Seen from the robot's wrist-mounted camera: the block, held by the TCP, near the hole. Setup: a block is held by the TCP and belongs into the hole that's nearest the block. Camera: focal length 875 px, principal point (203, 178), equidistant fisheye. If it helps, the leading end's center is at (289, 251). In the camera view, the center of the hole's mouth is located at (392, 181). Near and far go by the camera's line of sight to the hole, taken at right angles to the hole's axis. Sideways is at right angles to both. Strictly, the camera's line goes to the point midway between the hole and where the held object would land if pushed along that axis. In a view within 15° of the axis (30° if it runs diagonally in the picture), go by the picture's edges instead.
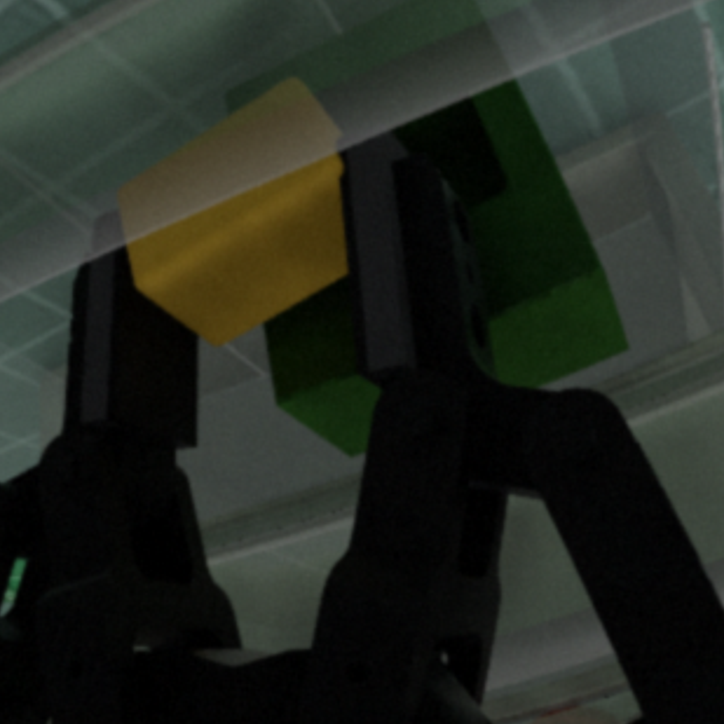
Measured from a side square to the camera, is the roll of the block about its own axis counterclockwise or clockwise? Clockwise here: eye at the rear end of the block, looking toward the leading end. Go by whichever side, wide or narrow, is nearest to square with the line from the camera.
Clockwise
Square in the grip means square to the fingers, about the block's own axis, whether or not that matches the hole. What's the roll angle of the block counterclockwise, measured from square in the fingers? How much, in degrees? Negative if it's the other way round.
19
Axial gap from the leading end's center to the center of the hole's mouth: 4.4 mm
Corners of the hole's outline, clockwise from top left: (288, 175), (468, 90), (510, 189), (310, 277)
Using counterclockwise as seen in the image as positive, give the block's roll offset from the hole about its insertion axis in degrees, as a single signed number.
8
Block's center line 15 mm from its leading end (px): (245, 206)
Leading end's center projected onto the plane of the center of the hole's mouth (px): (300, 263)
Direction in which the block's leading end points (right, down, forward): [0.54, 0.53, 0.66]
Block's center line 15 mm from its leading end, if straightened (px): (246, 206)
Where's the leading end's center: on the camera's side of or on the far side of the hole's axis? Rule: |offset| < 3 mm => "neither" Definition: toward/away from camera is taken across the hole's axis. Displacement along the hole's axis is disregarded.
neither
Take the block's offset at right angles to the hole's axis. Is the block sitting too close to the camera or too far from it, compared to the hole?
Too close
